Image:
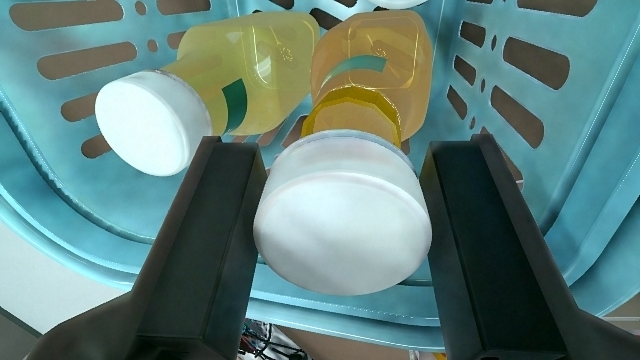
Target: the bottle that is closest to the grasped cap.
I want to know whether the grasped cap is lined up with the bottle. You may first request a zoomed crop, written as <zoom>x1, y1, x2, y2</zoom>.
<zoom>210, 50, 490, 330</zoom>
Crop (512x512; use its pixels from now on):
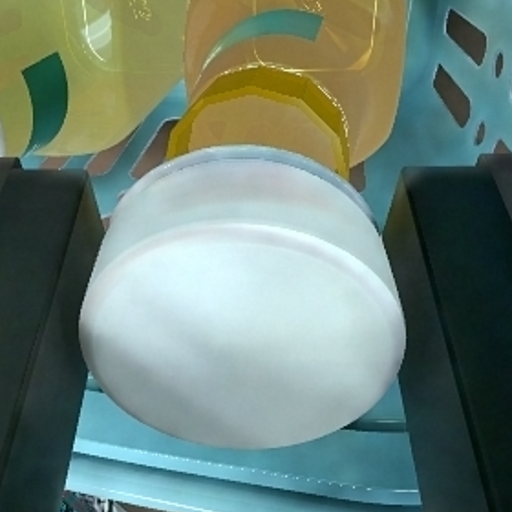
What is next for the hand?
Tilt the grasped cap's back end 10° left, pivoting on its leading end. Move the grasped cap 2.7 mm left and 0.9 mm toward the camera. Then push it straight on.
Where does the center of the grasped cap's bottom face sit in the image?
(240, 267)
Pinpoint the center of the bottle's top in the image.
(252, 178)
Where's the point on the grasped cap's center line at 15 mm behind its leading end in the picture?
(238, 347)
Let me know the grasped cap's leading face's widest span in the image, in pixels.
279 px
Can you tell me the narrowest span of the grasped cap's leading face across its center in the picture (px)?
216 px
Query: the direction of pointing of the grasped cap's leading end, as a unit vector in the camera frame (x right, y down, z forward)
[0.07, -0.59, 0.80]
